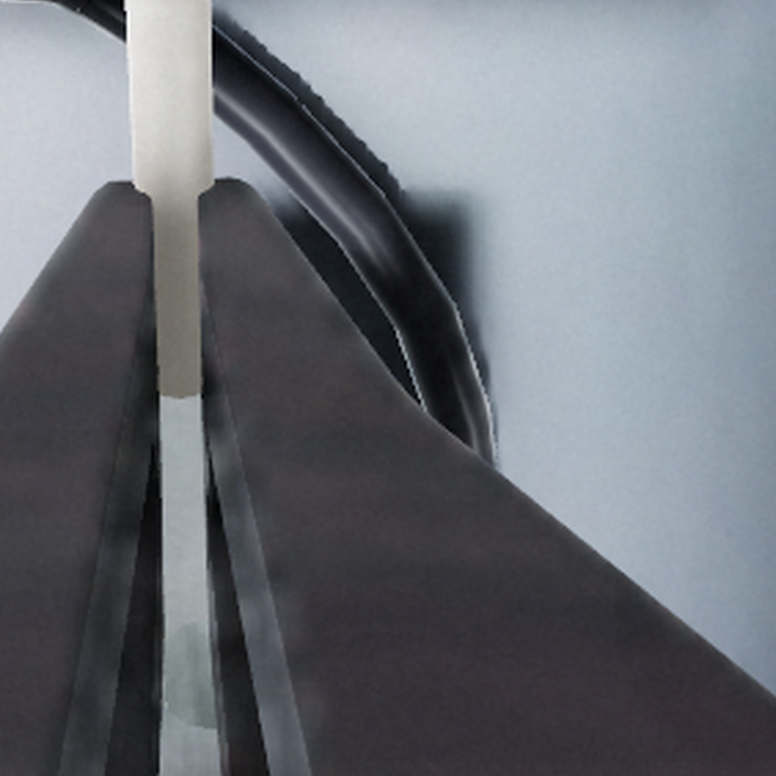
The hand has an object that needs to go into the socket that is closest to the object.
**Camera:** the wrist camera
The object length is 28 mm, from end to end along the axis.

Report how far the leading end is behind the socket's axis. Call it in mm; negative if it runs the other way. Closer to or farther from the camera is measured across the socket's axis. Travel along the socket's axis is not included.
0
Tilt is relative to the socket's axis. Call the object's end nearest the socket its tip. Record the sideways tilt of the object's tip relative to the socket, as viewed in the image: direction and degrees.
Left, 3°
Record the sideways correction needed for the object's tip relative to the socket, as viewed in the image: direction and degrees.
Right, 3°
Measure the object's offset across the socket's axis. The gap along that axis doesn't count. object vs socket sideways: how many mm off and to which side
1 mm, left
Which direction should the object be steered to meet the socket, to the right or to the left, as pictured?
It should be steered to the right.
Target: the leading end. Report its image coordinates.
(180, 377)
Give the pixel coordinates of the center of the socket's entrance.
(220, 671)
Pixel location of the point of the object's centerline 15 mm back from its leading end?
(173, 177)
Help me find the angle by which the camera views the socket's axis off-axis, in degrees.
40
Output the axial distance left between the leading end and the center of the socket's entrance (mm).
26
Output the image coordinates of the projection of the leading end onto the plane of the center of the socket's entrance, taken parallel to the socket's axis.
(210, 675)
